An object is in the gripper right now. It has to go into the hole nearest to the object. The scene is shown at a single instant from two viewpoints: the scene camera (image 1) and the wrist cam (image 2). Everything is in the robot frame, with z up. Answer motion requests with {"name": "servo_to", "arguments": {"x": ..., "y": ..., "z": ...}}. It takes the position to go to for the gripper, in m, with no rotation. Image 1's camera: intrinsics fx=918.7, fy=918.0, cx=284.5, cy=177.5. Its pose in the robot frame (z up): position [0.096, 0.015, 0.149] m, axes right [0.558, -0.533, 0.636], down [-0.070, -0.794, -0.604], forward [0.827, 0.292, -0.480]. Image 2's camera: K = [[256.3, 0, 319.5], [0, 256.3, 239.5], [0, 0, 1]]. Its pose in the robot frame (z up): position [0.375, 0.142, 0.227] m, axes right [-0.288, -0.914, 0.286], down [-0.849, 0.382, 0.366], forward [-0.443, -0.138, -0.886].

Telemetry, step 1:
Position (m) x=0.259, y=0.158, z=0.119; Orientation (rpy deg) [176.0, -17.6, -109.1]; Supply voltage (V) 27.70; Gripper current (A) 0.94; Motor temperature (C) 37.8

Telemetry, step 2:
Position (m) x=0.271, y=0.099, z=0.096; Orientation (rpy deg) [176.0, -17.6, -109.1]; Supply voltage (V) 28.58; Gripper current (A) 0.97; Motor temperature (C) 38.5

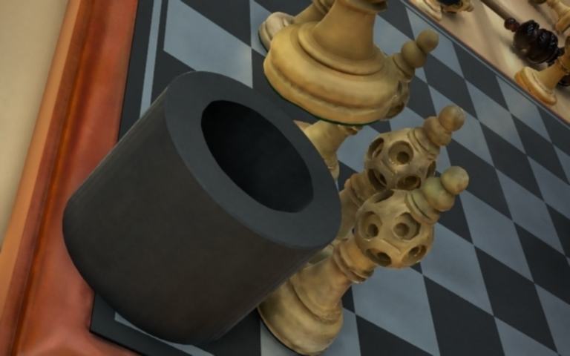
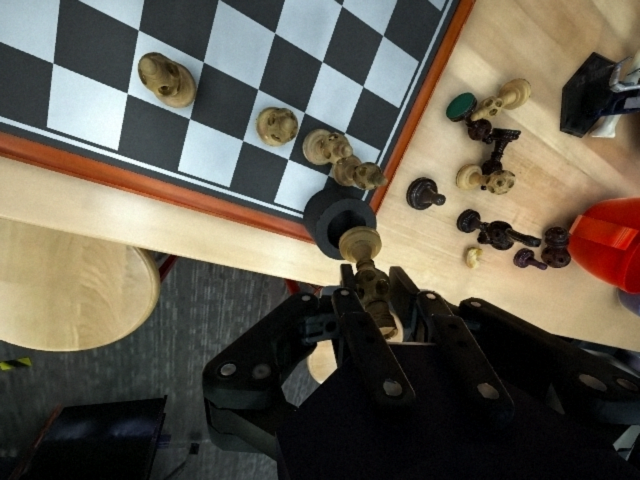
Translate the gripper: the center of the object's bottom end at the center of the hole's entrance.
{"name": "servo_to", "arguments": {"x": 0.270, "y": 0.099, "z": 0.071}}
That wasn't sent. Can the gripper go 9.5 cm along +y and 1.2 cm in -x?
{"name": "servo_to", "arguments": {"x": 0.259, "y": 0.194, "z": 0.096}}
